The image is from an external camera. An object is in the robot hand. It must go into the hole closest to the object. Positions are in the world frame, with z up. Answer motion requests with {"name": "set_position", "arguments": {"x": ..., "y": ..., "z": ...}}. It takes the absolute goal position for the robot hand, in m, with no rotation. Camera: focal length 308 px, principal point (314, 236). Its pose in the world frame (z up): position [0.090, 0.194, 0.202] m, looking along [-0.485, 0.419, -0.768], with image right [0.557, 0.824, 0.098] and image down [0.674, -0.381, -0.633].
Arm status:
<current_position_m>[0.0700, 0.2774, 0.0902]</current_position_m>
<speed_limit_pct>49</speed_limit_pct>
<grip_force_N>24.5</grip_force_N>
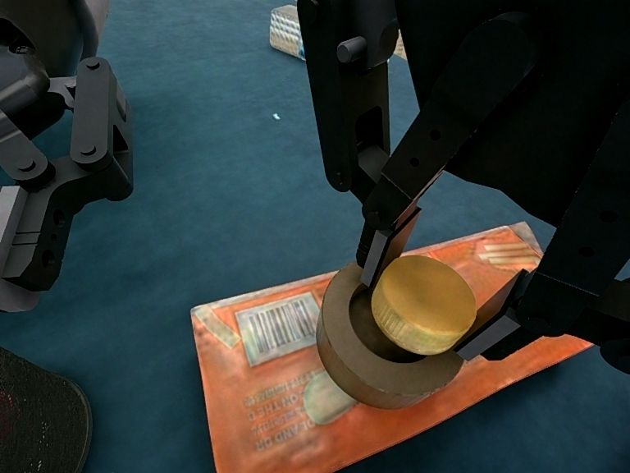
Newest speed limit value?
49%

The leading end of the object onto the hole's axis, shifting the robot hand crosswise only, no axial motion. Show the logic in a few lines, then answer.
Now at [0.0700, 0.2774, 0.0902]
Move by [-0.0041, -0.0075, 0.0000]
x: 0.0700 - 0.0041 = 0.0659
y: 0.2774 - 0.0075 = 0.2699
z: 0.0902 + 0.0000 = 0.0902
=> {"name": "set_position", "arguments": {"x": 0.0659, "y": 0.2699, "z": 0.0902}}
